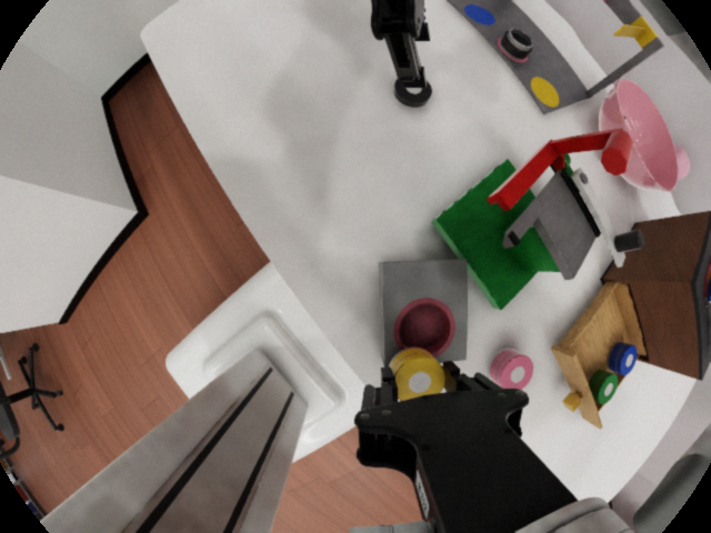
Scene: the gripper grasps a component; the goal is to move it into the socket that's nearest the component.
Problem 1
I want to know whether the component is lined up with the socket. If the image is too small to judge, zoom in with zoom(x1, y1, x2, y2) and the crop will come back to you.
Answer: zoom(300, 260, 510, 470)
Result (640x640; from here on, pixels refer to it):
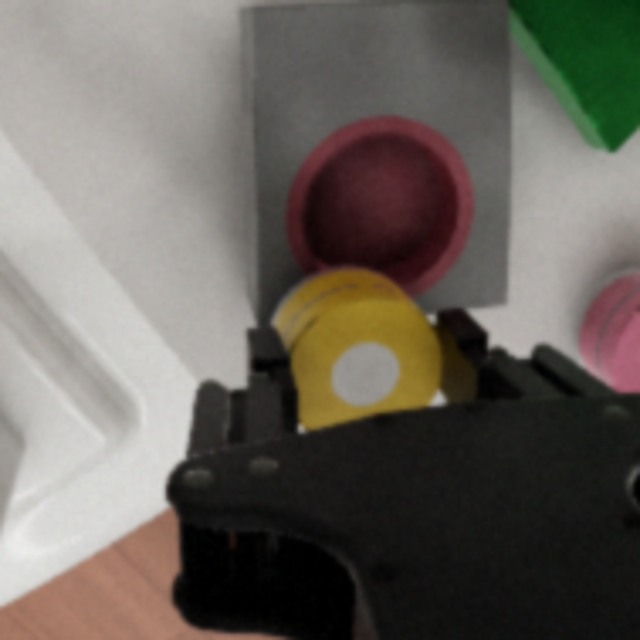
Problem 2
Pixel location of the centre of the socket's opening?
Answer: (382, 213)
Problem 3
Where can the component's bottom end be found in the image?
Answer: (341, 334)
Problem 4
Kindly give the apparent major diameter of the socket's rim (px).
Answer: 164 px
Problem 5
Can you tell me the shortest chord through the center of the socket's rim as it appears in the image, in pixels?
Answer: 150 px
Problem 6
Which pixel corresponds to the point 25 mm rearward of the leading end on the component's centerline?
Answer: (363, 371)
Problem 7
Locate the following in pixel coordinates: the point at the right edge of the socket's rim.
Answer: (458, 209)
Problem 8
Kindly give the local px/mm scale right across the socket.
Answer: 3.8
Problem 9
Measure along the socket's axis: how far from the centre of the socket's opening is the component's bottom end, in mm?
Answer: Unclear from this far: probably 0 to 20 mm. A closer look would help.
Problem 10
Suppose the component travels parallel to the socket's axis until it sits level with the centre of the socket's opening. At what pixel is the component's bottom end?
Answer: (338, 329)
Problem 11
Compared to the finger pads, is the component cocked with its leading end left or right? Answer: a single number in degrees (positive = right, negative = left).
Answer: 0
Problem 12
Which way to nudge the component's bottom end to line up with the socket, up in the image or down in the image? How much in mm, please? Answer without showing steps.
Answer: Up, 31 mm
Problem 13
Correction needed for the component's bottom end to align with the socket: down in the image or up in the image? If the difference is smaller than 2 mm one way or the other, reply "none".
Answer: Up
